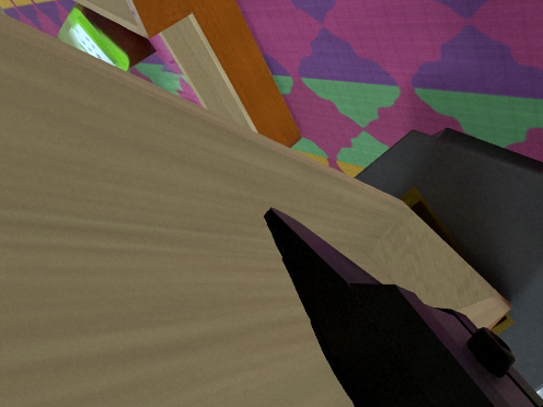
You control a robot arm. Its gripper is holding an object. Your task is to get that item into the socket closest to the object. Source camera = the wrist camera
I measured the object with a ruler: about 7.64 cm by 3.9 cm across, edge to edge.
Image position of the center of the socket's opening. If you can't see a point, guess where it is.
(427, 274)
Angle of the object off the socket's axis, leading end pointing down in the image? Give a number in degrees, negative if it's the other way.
-2
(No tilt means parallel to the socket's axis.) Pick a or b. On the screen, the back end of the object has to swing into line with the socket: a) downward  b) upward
b
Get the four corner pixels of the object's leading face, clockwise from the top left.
(402, 200), (512, 306), (456, 363), (355, 252)
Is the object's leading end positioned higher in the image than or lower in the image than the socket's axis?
lower
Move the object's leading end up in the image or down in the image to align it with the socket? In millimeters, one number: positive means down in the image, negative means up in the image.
-1.6
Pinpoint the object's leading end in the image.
(428, 277)
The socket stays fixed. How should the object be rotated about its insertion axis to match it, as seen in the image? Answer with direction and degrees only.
clockwise 10 degrees
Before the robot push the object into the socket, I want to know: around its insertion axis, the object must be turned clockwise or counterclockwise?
Clockwise
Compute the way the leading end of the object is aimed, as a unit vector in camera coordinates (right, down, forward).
[0.39, 0.22, 0.89]
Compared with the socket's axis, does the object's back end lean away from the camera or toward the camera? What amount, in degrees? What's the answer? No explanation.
toward, 2°
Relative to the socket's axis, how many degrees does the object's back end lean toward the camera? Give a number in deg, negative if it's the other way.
2
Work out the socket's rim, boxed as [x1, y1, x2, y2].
[360, 192, 507, 364]
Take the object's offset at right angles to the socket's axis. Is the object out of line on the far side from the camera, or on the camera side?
On the camera side, 1.5 mm.
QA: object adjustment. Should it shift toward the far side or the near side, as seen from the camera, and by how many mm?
Far side, 1.5 mm
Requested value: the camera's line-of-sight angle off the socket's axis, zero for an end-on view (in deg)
16°
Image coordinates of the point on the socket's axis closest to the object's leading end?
(425, 273)
